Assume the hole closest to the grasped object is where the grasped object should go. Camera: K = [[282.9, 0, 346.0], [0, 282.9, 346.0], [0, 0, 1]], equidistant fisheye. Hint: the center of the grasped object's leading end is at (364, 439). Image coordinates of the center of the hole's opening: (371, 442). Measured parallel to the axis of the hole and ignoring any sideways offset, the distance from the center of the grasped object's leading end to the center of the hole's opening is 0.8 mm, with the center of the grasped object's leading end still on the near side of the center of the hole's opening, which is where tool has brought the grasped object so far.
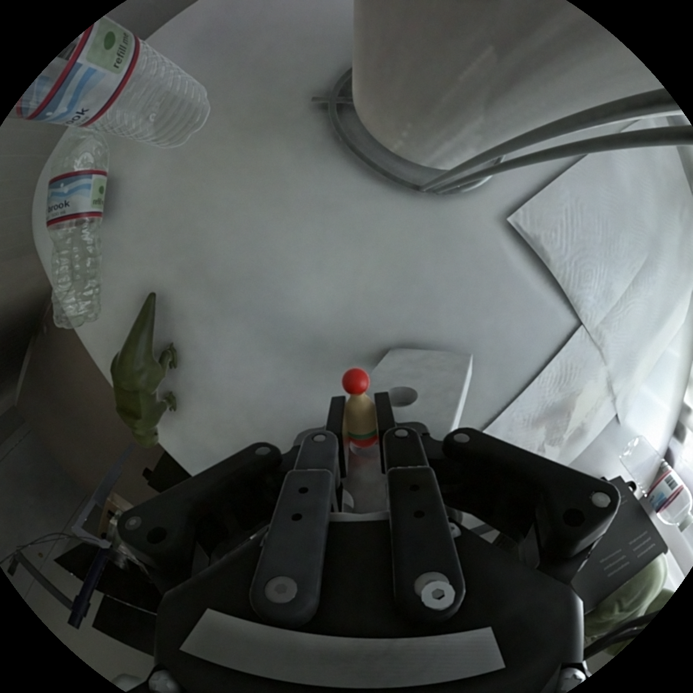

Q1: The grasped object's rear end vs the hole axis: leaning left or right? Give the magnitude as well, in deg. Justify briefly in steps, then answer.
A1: Leading end at (364, 439)
30 mm back along its center line: (356, 389)
If it were straight, that would be at (355, 388)
The difference has a component of 0.6 px right
At about 2.34 px/mm, that's 0.6 / 2.34 = 0.3 mm
Its rear end leans asin(0.3 / 30) = 1° that way, so its leading end points left
Answer: Right, 1°
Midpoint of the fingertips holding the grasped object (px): (361, 410)
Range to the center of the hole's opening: 13.9 cm
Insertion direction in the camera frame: [0.16, 0.90, 0.39]
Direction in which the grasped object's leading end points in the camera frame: [0.15, 0.90, 0.41]
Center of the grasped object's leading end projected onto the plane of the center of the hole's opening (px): (365, 441)
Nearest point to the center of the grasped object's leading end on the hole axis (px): (371, 441)
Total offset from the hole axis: 3.3 mm
